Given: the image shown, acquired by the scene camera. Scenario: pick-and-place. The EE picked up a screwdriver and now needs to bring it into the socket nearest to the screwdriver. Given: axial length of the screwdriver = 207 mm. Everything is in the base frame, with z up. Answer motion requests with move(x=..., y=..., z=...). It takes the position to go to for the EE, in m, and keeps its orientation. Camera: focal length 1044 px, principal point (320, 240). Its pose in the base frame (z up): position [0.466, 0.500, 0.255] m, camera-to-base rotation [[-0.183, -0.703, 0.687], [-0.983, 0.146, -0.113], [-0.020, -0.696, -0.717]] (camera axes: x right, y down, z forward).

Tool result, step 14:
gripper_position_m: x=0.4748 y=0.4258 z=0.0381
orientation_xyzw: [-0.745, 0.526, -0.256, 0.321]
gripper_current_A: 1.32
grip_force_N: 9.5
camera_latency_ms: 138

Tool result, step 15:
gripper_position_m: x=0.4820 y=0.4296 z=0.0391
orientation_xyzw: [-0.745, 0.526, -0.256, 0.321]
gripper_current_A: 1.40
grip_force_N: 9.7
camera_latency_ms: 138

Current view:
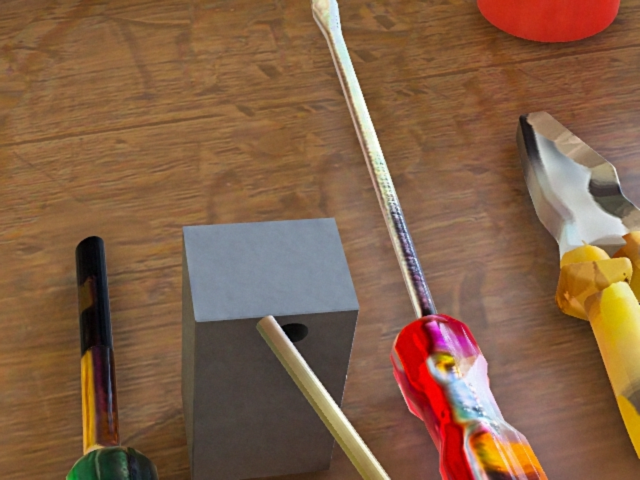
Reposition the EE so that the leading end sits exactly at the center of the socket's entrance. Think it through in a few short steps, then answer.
Now at x=0.4820 y=0.4296 z=0.0391
Move by x=0.0031 y=-0.0066 z=-0.0097
x: 0.4820 + 0.0031 = 0.4851
y: 0.4296 - 0.0066 = 0.4230
z: 0.0391 - 0.0097 = 0.0294
Answer: move(x=0.4851, y=0.4230, z=0.0294)
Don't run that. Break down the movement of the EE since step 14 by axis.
x=0.0072 y=0.0038 z=0.0010
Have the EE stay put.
move(x=0.4820, y=0.4296, z=0.0391)
